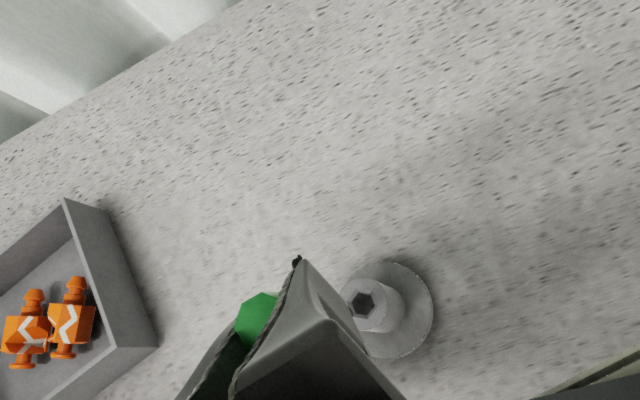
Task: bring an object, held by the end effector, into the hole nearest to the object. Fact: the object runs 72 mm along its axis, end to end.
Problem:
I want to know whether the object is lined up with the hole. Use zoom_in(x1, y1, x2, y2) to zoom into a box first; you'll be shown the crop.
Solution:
zoom_in(310, 260, 420, 370)
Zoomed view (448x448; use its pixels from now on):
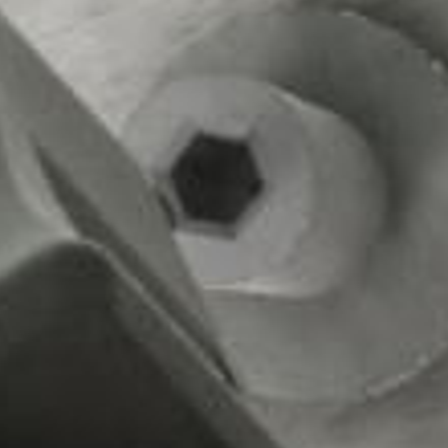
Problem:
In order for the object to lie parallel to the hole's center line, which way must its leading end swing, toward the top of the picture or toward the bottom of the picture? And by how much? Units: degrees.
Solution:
Can't tell exactly from this view: probably between 22° up and 24° down. I'd look again from closer, or from another side.
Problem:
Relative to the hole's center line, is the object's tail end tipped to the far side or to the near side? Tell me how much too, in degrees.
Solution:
Hard to tell from this view: somewhere between 30° to the near side and 16° to the far side. A closer look or another angle would help.
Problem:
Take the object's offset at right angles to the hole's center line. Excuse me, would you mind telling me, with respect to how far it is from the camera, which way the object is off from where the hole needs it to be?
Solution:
Too near the camera
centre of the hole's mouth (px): (211, 176)
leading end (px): (163, 220)
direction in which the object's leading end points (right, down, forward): [0.37, 0.17, 0.91]
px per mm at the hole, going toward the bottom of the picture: 9.8
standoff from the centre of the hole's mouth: 14 mm
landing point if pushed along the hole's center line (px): (208, 229)
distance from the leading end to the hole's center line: 5 mm
